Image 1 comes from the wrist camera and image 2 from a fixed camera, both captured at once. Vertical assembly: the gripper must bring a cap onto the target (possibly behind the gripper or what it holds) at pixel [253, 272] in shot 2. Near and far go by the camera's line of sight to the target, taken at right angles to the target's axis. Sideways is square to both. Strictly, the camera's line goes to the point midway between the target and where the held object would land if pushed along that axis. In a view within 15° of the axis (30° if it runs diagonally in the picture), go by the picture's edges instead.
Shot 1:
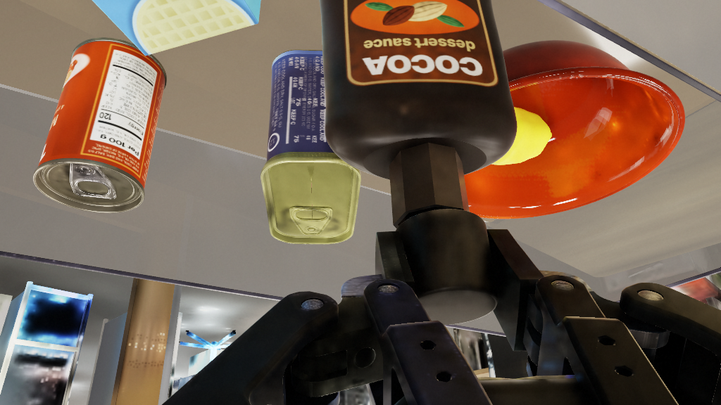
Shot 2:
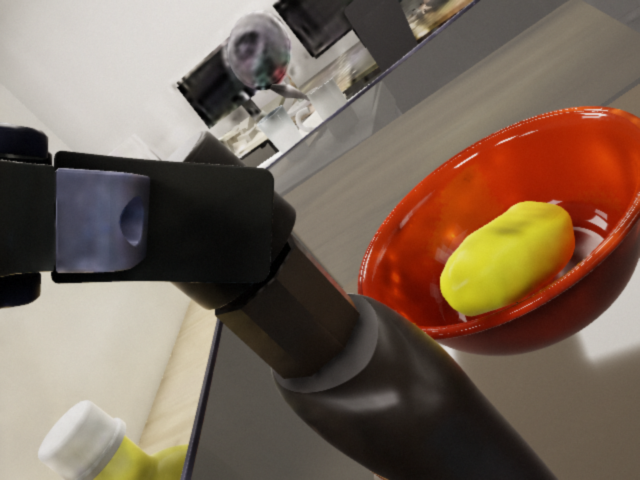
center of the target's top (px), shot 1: [432, 223]
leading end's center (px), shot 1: [439, 233]
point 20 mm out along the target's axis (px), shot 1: [438, 281]
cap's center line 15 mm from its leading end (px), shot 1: [444, 274]
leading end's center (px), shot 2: [248, 256]
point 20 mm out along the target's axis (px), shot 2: [190, 208]
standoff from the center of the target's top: 2.6 mm
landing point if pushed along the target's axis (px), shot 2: [256, 264]
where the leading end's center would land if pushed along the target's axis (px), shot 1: [438, 225]

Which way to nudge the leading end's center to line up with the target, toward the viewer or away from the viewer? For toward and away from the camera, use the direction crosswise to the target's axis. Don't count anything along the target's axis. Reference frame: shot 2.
toward

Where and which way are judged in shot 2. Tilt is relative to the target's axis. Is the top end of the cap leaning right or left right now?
Left

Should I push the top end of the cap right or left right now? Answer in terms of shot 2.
Right

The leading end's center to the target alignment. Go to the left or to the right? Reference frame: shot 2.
left

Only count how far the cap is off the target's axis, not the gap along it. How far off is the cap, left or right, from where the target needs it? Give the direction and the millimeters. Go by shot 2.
1.6 mm right

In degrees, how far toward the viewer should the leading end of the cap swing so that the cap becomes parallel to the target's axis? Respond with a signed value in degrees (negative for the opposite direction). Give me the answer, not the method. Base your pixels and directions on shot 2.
1
